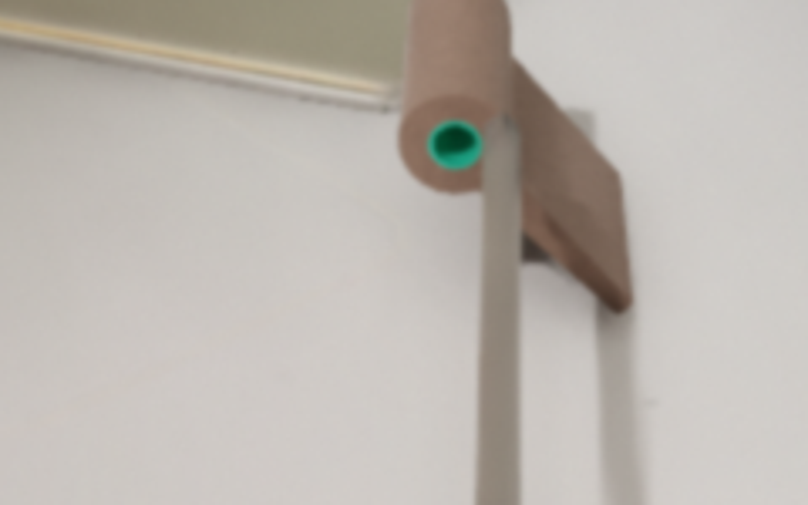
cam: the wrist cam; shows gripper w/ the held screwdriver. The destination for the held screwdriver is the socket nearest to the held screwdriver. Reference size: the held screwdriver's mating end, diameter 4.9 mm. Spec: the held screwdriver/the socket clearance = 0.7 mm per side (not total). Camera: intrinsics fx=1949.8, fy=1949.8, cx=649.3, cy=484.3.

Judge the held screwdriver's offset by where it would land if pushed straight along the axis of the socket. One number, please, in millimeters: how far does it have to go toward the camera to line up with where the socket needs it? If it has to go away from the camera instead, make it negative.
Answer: -6.0 mm

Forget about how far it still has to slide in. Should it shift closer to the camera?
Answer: No

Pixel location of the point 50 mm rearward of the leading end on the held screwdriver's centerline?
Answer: (500, 318)

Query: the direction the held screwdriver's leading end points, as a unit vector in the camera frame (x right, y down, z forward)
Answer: [-0.05, -0.63, 0.77]

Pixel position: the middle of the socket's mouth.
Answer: (455, 145)

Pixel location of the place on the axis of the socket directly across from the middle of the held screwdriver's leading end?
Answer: (455, 150)

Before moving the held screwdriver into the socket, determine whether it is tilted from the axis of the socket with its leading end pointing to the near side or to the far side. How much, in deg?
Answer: 0.0 degrees

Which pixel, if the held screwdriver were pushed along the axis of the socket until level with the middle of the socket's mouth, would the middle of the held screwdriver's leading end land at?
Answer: (502, 107)

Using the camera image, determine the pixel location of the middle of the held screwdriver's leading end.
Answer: (502, 113)

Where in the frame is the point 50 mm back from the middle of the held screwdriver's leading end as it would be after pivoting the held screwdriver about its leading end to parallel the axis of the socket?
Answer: (503, 318)

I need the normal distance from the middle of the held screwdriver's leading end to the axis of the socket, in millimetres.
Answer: 8.8 mm
